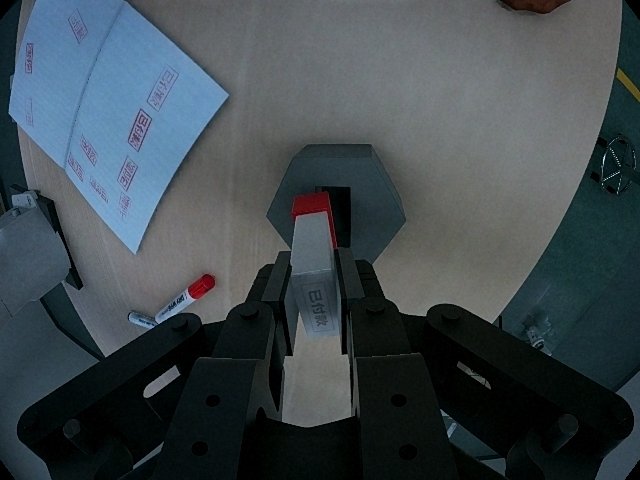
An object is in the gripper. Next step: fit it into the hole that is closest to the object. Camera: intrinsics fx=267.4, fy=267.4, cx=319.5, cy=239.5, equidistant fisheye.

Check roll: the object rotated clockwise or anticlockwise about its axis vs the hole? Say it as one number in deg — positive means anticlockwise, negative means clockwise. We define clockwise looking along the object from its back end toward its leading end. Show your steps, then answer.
Across its leading end, its midline runs from [301, 226] to [333, 221]
Matched to the hole, that would run from [300, 225] to [333, 223]
So it's rolled about 7° anticlockwise
Answer: 7
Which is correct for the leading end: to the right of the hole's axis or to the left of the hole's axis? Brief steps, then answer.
Leading end at [317, 224], hole at [333, 218]
Gap along the axis ≈ 5.8 mm
Pushed straight in, it lands at [318, 219]
Its miss has a component of 13.7 px to the left
Scale that way ≈ 1.72 px/mm
Offset = 13.7 / 1.72 = 8.0 mm
Answer: Left
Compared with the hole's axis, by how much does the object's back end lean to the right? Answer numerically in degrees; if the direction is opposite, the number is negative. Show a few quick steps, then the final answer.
Leading end at [317, 224]
50 mm back along its center line: [318, 281]
If it were straight, that would be at [295, 280]
The difference has a component of 22.0 px to the right
At about 2.44 px/mm, that's 22.0 / 2.44 = 9.0 mm
Its back end leans asin(9.0 / 50) = 10° that way, so its leading end points to the left
Answer: 10
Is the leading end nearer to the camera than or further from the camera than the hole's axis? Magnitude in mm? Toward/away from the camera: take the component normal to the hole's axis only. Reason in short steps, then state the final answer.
Leading end at [317, 224], hole at [333, 218]
Gap along the axis ≈ 5.8 mm
Pushed straight in, it lands at [318, 219]
Its miss has a component of 5.9 px further from the camera
Scale that way ≈ 1.52 px/mm
Offset = 5.9 / 1.52 = 3.9 mm
Answer: 3.9 mm further
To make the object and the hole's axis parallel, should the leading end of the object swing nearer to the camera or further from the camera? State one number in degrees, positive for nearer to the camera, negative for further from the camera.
4
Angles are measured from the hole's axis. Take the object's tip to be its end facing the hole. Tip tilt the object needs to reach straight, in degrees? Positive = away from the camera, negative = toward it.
-4°
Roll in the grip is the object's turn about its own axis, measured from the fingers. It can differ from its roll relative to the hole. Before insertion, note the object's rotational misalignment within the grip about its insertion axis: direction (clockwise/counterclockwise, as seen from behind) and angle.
Counterclockwise, 7°
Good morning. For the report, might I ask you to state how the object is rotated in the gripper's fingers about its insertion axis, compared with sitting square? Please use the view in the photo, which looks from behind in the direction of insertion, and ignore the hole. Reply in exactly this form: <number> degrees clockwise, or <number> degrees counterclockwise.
7 degrees counterclockwise
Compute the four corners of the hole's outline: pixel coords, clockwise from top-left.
[314, 186], [350, 186], [350, 247], [318, 246]
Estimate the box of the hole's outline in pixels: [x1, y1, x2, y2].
[314, 186, 350, 247]
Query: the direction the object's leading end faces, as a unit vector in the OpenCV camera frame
[-0.02, -0.51, 0.86]
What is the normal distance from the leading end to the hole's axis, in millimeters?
8.8
